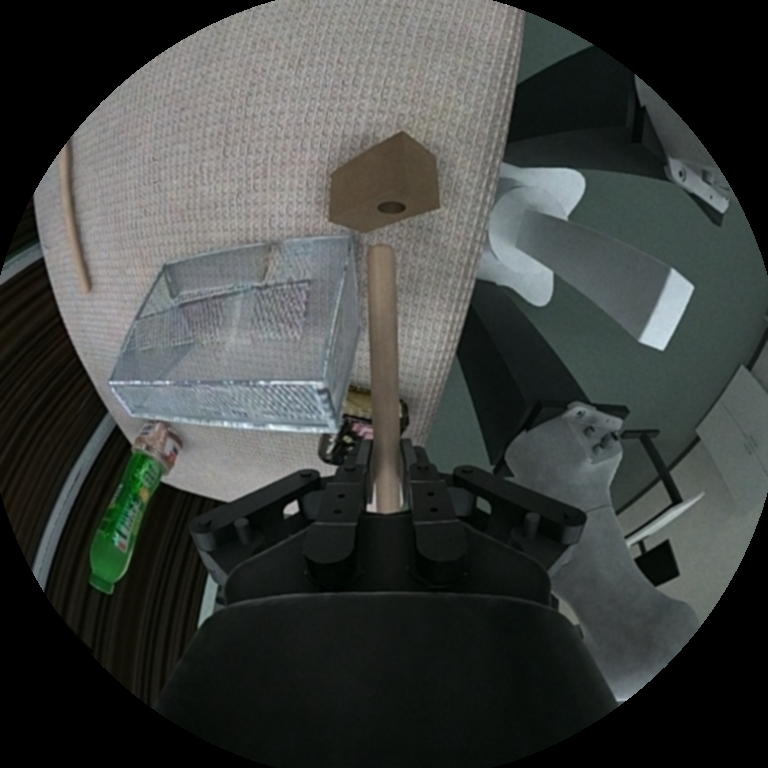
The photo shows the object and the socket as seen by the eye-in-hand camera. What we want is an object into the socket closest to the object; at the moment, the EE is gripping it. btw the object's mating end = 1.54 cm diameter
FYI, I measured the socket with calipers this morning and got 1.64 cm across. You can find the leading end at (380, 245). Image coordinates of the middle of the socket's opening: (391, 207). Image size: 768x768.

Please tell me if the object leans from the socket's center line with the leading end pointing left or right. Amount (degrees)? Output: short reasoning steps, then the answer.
Leading end at (380, 245)
50 mm back along its center line: (383, 336)
If it were straight, that would be at (381, 336)
The difference has a component of 2.6 px right
At about 1.91 px/mm, that's 2.6 / 1.91 = 1.4 mm
Its rear end leans asin(1.4 / 50) = 2° that way, so its leading end points left
Answer: Left, 2°
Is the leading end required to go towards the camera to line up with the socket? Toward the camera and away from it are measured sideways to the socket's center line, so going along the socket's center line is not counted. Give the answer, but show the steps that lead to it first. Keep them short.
Leading end at (380, 245), socket at (391, 207)
Gap along the axis ≈ 26.4 mm
Pushed straight in, it lands at (380, 204)
Its miss has a component of 3.6 px towards the camera
Scale that way ≈ 0.79 px/mm
Offset = 3.6 / 0.79 = 4.6 mm
Answer: No
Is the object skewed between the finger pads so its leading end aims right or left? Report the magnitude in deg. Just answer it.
0°
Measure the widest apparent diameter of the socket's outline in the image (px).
29 px
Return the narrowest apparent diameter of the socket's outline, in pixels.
13 px
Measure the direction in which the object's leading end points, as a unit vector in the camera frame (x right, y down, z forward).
[-0.03, -0.99, -0.14]
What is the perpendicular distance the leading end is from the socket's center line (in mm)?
7.7 mm
